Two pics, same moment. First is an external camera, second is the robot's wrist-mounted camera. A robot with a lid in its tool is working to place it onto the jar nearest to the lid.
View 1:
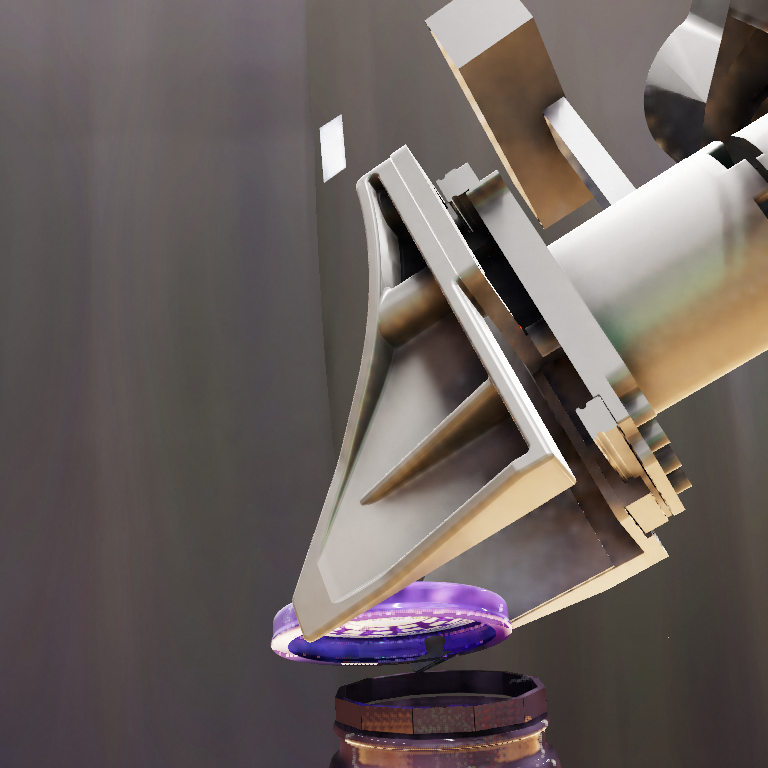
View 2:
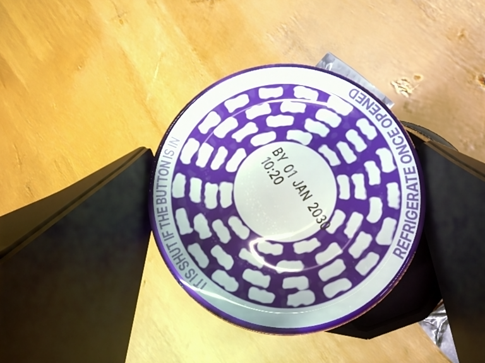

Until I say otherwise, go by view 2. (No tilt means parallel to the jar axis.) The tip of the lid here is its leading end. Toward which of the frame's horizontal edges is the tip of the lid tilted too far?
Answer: Toward the bottom edge
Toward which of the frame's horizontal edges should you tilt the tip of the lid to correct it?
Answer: Toward the top edge
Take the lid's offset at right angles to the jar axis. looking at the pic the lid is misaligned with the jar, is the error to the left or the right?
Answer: to the left
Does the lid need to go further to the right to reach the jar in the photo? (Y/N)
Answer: Y
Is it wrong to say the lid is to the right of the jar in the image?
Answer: Yes
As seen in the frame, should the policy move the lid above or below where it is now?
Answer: Below
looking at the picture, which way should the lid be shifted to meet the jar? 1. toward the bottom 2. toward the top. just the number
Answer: 1
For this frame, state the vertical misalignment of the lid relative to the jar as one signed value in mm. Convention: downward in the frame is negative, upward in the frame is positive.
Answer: +7 mm
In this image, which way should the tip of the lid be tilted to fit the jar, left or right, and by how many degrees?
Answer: Right, 16 degrees
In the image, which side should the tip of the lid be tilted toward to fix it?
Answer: Right
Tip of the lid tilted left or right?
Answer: Left
